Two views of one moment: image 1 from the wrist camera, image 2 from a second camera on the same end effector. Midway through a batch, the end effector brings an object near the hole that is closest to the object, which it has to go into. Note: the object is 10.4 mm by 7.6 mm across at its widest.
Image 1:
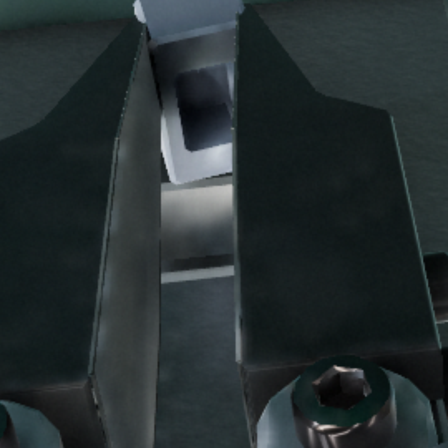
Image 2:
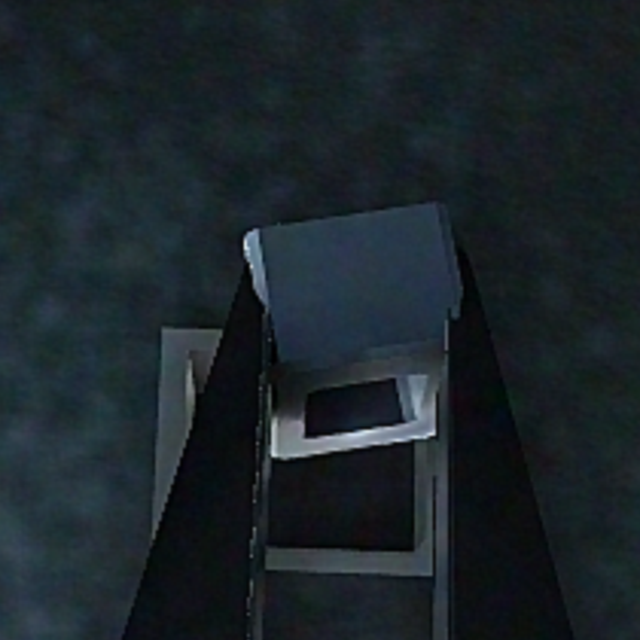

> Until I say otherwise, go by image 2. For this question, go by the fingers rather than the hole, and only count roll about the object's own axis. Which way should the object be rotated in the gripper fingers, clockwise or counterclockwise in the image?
Clockwise
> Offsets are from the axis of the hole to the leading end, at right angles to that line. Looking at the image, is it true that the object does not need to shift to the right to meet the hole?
Yes
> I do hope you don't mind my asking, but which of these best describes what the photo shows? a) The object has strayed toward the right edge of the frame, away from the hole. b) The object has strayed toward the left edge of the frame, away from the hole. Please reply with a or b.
a
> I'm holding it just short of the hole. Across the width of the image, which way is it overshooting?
To the right.
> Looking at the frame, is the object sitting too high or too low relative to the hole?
Too high
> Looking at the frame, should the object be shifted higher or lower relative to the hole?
Lower
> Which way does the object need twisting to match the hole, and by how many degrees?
Clockwise, 11°
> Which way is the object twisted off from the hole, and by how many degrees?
Counterclockwise, 11°
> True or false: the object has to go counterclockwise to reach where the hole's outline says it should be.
False.
